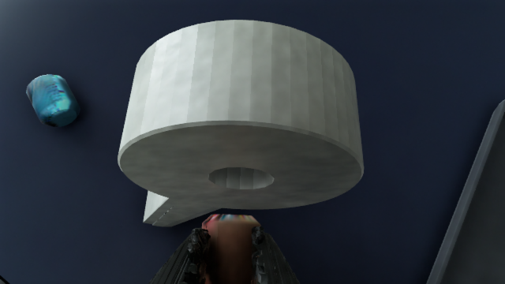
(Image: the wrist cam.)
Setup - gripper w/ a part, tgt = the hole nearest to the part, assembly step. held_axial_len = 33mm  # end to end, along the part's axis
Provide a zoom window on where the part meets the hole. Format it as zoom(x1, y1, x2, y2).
zoom(140, 124, 300, 284)
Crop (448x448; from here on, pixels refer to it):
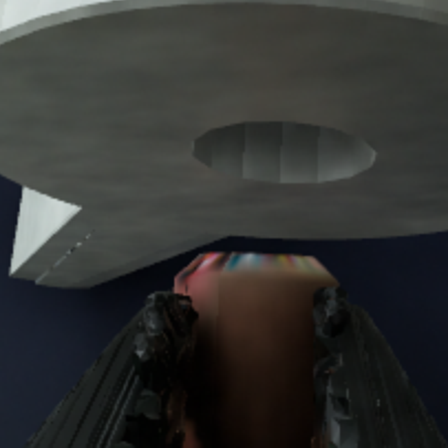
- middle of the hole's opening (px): (283, 154)
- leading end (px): (258, 256)
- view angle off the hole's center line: 70.7°
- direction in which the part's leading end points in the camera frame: [0.03, -0.97, 0.25]
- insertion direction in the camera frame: [0.03, -0.90, 0.43]
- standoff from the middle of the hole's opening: 8 mm
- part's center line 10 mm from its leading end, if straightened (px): (252, 360)
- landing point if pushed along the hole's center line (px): (262, 182)
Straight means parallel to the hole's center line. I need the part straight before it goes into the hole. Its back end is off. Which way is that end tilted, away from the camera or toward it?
Away from the camera.
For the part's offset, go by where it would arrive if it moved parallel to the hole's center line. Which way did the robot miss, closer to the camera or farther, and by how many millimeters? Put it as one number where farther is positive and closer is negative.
+9 mm
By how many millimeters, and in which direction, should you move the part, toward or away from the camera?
9 mm toward the camera
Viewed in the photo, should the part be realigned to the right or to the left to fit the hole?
Right
